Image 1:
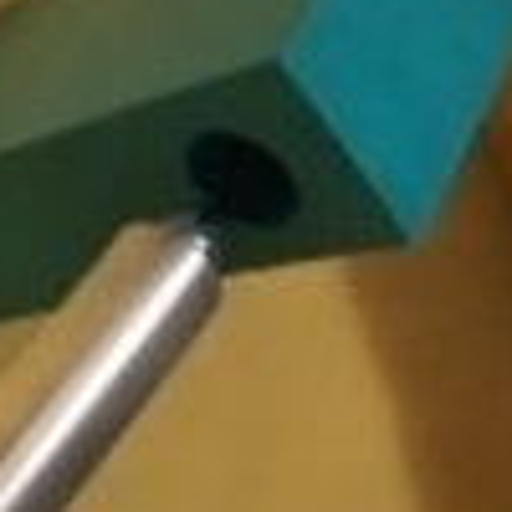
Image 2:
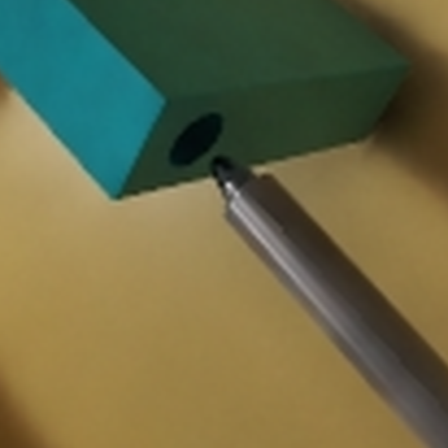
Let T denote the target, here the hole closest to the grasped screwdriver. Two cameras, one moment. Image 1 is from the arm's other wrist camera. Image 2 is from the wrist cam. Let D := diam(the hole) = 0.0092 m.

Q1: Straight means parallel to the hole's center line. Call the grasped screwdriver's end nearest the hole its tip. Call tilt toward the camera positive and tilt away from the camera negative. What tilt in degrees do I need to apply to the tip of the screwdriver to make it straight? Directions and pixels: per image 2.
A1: -3°

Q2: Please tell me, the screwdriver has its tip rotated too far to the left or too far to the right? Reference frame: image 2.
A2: Too far to the right.

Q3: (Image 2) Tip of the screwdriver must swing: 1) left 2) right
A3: 1

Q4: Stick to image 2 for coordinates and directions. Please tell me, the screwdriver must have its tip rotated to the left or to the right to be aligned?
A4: To the left.
